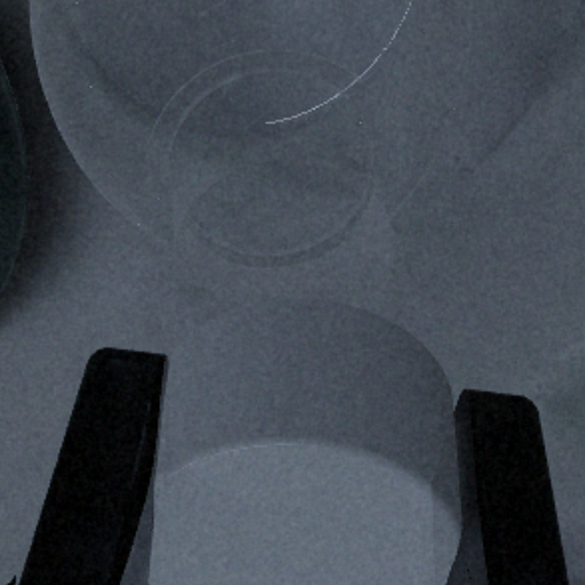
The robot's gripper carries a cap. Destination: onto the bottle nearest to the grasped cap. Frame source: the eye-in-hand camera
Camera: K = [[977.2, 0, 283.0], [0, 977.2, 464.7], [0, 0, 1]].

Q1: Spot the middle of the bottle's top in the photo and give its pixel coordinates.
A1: (274, 184)
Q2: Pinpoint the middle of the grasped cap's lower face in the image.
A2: (303, 417)
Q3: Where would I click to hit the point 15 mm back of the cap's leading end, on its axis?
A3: (296, 535)
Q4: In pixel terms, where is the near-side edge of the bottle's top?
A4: (257, 56)
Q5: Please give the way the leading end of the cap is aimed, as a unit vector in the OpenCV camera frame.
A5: [0.06, -0.74, 0.68]
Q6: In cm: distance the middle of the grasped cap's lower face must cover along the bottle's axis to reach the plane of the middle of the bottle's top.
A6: 4.21 cm
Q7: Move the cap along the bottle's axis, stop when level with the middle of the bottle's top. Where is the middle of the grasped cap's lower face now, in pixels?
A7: (274, 198)
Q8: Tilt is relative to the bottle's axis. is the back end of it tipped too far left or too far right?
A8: left
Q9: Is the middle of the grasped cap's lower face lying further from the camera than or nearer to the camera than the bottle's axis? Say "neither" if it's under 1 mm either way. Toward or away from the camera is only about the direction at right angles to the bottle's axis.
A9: further
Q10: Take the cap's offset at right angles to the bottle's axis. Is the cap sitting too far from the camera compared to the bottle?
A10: Yes
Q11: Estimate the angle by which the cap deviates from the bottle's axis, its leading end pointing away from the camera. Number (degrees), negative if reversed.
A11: -1
